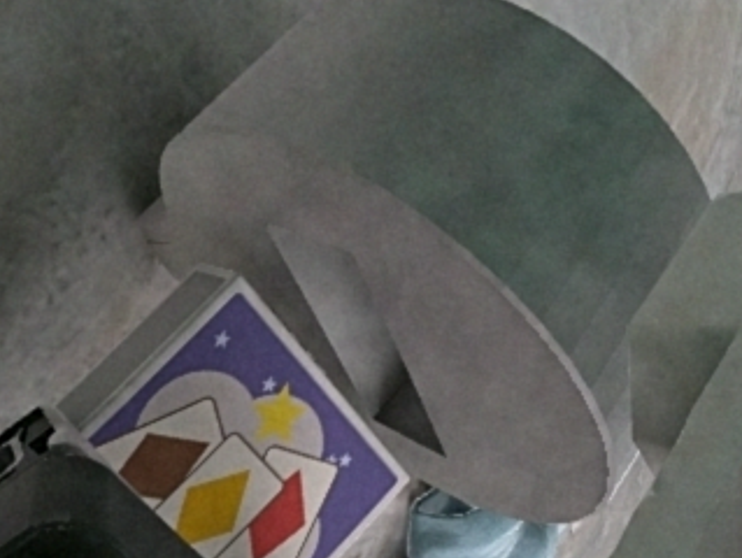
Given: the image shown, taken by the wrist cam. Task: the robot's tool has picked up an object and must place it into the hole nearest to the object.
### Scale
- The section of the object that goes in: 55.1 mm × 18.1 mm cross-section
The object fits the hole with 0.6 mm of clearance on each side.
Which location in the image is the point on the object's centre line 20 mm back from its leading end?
(235, 451)
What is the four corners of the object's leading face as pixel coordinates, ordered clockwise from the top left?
(201, 260), (241, 269), (414, 476), (364, 451)
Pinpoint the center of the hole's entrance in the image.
(364, 351)
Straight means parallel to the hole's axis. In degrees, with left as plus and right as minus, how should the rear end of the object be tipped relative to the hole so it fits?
-2°
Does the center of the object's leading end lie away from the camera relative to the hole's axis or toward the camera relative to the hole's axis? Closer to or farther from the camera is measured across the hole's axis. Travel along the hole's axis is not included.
Away
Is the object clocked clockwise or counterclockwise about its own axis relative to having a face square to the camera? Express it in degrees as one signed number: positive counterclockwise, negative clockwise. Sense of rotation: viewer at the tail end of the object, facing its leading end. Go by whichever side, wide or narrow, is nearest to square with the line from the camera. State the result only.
-29
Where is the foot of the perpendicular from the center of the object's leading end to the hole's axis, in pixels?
(347, 372)
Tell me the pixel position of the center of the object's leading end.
(311, 372)
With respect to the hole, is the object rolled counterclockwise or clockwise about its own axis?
Counterclockwise
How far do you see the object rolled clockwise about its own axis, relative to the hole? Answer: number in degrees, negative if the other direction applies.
-19
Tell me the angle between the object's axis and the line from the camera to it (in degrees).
78
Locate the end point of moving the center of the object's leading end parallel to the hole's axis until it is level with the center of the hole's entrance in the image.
(327, 353)
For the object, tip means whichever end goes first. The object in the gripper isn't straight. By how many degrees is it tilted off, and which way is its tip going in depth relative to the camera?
4°, tip toward the camera
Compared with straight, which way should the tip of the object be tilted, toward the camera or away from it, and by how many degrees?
Away from the camera, 4°
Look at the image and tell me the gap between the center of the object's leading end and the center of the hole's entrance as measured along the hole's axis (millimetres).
4.9
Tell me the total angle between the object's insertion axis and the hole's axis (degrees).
5
